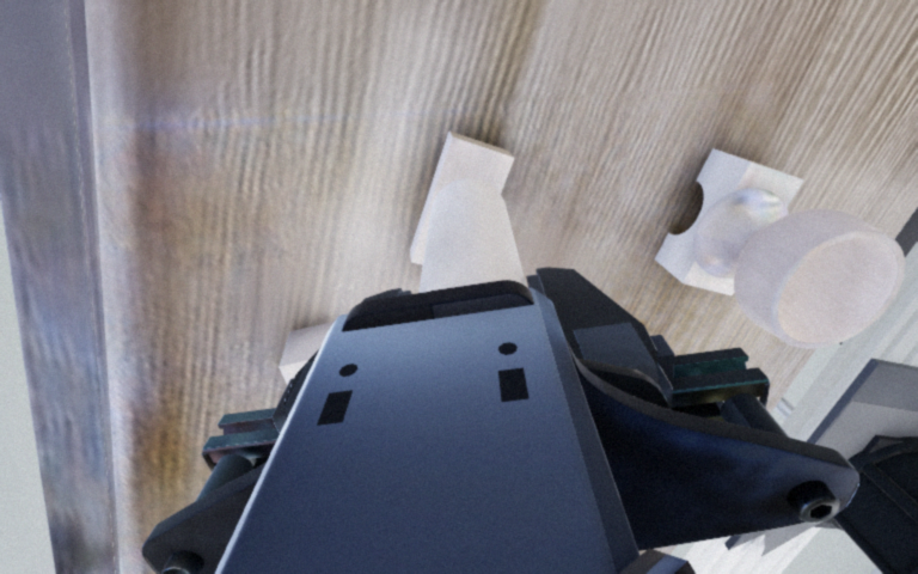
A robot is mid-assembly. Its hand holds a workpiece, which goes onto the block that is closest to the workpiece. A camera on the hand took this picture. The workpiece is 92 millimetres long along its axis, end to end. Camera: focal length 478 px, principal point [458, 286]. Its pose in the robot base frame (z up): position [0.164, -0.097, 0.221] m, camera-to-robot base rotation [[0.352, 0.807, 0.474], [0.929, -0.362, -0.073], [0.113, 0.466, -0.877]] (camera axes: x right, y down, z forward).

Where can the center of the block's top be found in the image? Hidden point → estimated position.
[460, 212]
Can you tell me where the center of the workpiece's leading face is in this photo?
[468, 215]
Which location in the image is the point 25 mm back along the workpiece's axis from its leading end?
[470, 241]
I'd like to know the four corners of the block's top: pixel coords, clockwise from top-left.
[451, 136], [515, 158], [468, 278], [410, 262]
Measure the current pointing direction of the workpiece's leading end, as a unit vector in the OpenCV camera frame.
[0.00, -0.48, 0.88]
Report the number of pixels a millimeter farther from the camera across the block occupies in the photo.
2.1
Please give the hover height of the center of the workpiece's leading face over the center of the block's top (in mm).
28.9
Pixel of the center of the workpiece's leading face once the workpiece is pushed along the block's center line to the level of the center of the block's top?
[460, 193]
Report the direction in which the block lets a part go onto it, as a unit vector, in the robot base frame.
[0.00, 0.00, -1.00]
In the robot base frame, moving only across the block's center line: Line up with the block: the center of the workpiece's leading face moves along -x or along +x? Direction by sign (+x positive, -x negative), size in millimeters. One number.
8.2
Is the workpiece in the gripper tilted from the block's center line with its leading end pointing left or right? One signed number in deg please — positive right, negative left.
6
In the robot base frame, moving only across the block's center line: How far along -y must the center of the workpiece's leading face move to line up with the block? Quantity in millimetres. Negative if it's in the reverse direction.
2.8
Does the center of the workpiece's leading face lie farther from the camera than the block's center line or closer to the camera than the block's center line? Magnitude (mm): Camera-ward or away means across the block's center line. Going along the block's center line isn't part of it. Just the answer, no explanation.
8.2 mm closer
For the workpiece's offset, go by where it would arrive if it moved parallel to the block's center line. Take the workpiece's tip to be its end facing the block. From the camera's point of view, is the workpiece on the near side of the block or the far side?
The near side.
